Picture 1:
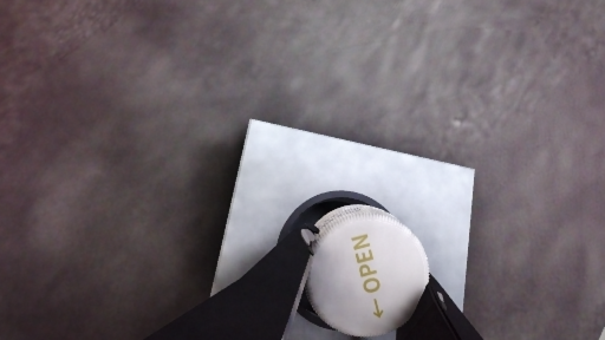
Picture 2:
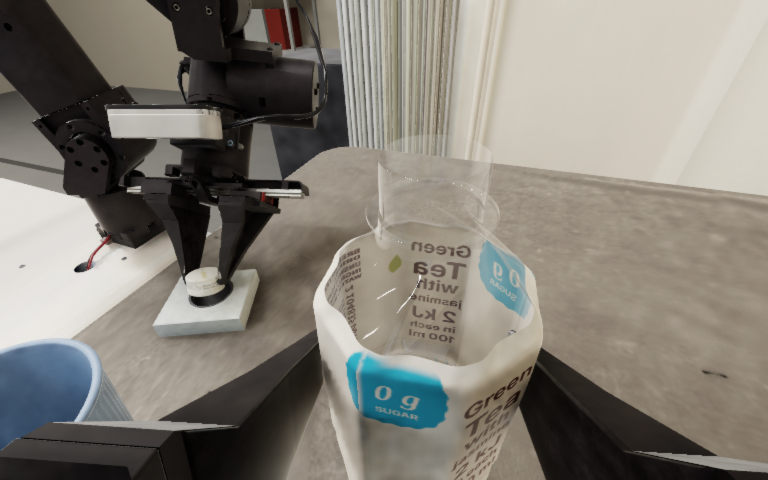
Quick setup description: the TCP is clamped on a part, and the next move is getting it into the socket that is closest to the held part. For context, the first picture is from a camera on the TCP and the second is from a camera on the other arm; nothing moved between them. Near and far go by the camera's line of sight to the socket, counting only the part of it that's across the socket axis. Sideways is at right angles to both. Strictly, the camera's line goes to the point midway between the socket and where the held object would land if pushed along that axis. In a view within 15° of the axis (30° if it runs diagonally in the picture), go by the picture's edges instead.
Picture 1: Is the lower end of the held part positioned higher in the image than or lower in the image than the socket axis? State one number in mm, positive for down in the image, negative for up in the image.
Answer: 0.0

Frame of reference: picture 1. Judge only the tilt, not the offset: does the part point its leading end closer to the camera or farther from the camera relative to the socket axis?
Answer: Farther

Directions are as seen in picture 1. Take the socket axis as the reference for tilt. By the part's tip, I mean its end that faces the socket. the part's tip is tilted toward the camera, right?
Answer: no

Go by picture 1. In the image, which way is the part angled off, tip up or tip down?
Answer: Tip up

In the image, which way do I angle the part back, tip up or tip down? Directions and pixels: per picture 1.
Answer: Tip down

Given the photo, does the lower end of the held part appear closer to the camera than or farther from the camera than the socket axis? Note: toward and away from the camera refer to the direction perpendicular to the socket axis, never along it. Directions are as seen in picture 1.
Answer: Farther

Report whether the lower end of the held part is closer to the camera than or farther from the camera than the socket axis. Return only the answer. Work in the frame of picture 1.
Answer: Farther
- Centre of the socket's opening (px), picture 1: (343, 258)
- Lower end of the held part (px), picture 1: (356, 259)
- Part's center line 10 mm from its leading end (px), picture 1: (363, 270)
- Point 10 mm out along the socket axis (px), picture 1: (353, 258)
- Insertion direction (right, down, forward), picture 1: [-0.16, 0.20, 0.97]
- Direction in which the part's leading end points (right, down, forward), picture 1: [-0.04, -0.06, 1.00]
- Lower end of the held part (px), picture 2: (206, 288)
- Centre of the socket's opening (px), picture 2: (211, 292)
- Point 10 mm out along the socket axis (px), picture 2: (207, 284)
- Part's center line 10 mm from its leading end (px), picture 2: (205, 278)
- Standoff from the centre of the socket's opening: 5.1 mm
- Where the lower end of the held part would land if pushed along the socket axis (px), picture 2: (208, 292)
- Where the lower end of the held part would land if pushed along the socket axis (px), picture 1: (351, 258)
